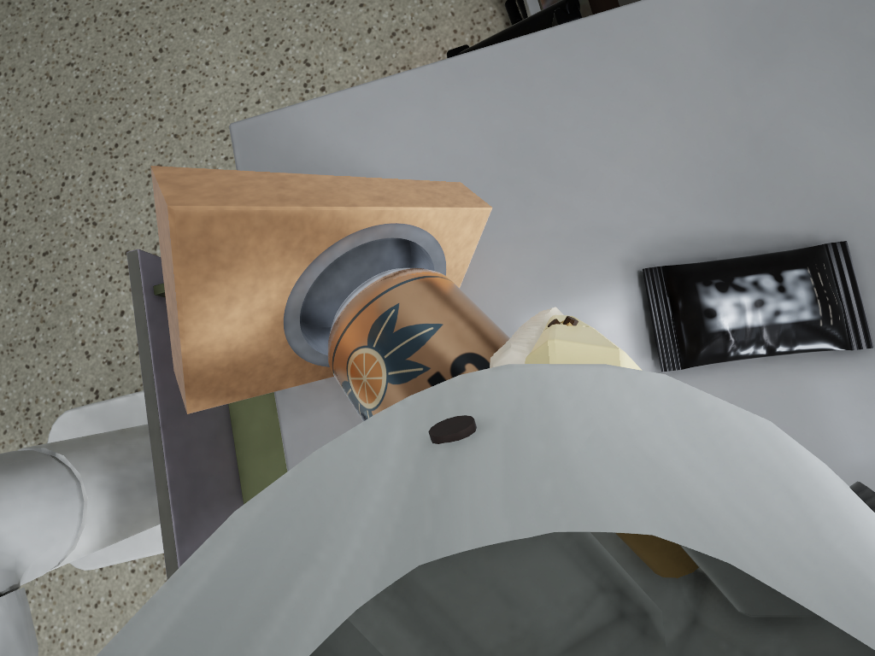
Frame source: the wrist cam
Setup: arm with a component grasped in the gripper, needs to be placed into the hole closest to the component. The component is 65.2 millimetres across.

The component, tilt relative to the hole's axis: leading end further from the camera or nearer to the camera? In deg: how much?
nearer, 1 degree
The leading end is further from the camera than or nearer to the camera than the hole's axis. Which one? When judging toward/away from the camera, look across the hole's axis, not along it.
further
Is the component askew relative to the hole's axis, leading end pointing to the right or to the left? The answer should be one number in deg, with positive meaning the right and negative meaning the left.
-1
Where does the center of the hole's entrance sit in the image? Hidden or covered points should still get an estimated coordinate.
[372, 302]
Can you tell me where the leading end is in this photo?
[384, 315]
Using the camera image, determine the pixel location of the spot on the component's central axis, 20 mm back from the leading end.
[407, 344]
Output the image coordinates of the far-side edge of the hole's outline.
[398, 336]
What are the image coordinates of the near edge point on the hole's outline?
[338, 257]
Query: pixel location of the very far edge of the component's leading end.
[403, 341]
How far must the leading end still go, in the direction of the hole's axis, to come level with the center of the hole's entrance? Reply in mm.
6.6 mm
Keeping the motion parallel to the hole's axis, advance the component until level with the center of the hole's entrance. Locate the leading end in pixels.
[377, 306]
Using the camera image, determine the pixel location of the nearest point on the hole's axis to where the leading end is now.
[379, 311]
